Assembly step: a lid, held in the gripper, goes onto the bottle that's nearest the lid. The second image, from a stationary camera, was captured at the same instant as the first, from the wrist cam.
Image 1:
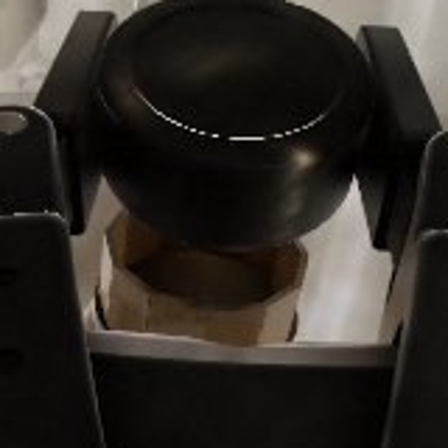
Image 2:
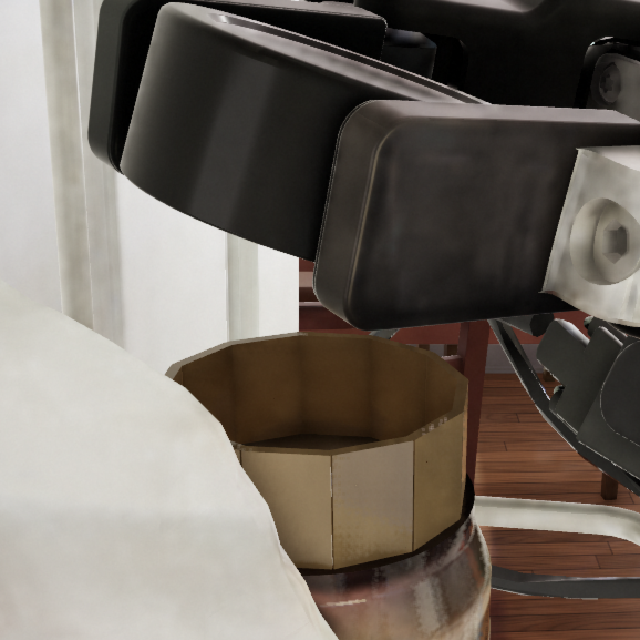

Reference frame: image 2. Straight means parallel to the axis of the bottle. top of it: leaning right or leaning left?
right
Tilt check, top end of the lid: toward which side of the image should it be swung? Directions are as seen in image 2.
Left
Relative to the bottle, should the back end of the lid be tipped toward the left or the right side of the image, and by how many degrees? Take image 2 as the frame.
Toward the left side, 17 degrees
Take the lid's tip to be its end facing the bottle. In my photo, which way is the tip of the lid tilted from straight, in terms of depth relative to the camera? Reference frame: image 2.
Toward the camera
